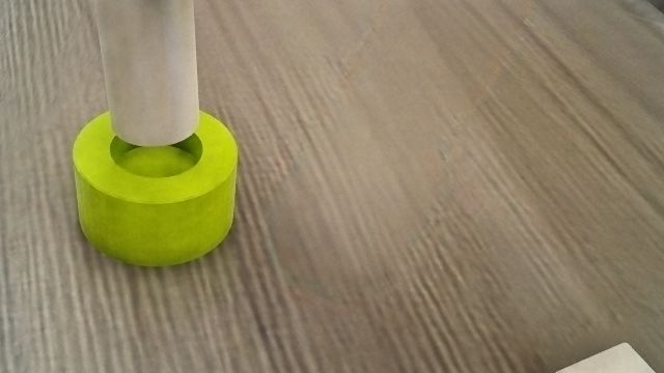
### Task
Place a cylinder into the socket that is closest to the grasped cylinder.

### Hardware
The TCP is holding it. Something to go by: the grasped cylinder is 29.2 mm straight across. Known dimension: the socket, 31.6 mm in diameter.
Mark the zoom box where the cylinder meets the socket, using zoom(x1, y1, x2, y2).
zoom(50, 0, 300, 250)
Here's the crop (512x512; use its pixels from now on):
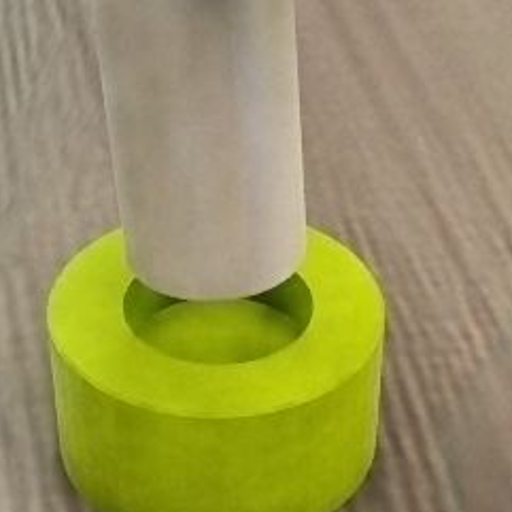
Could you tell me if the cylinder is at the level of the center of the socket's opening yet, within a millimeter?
no
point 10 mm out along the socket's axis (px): (218, 256)
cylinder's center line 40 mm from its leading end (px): (196, 29)
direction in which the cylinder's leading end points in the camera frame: [-0.06, 0.79, 0.62]
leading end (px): (217, 252)
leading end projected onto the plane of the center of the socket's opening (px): (218, 304)
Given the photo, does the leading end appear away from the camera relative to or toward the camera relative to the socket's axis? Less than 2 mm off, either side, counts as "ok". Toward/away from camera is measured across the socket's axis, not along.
ok
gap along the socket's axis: 11.2 mm
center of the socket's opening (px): (219, 303)
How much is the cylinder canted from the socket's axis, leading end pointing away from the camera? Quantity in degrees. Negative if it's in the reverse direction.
-3.5
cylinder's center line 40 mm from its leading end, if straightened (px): (214, 37)
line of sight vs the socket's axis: 51.1°
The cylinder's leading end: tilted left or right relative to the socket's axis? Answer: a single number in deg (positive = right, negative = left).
3.7
